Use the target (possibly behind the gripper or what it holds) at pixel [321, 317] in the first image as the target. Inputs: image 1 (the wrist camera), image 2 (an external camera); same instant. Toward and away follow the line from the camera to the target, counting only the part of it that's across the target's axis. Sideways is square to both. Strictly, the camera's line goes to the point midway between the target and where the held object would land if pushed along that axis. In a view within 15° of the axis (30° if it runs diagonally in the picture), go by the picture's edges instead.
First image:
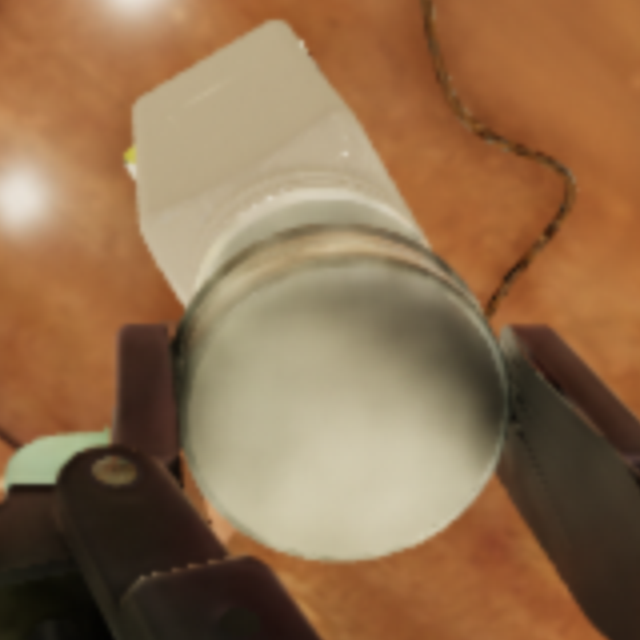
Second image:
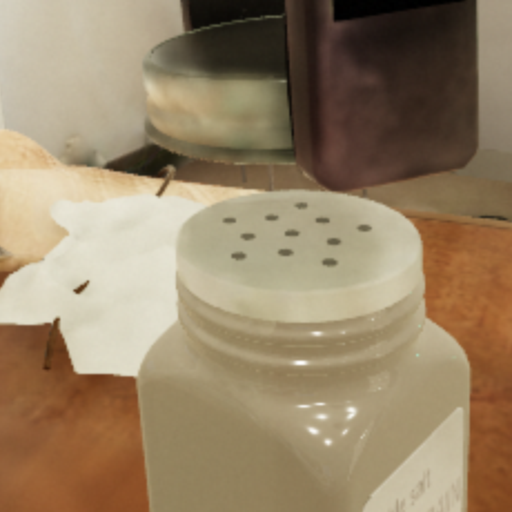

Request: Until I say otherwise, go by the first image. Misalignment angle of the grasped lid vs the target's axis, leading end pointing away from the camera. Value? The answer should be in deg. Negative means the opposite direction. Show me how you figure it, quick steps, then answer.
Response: Leading end at (329, 376)
10 mm back along its center line: (343, 411)
If it were straight, that would be at (344, 413)
The difference has a component of 2.9 px nearer to the camera
At about 6.96 px/mm, that's 2.9 / 6.96 = 0.4 mm
Its rear end leans asin(0.4 / 10) = 2° that way, so its leading end points further from the camera
Final answer: 2

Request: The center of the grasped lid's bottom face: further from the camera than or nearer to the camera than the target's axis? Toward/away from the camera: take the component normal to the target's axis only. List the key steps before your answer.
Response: The first image: leading end at (329, 376), target at (321, 317)
The second image: leading end at (288, 112), target at (294, 231)
Let g be the gap along the axis, d the offset away from the first image's camera, and s the offset to the right in the first image
s ≈ -2.2 mm
In the first image it looks 7.7 mm out along the axis: 0.46 g + 0.89 d + 0.01 s = 7.7
In the second image it looks 18.0 mm out along the axis: 0.91 g + 0.29 d + 0.3 s = 18.0
Solving: g = 21.2 mm, d = -2.3 mm
Final answer: nearer
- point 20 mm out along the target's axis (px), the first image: (348, 380)
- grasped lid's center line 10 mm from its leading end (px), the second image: (283, 49)
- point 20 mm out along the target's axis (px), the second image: (289, 114)
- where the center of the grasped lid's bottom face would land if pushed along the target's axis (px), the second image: (294, 240)
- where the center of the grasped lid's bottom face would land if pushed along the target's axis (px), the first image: (303, 310)
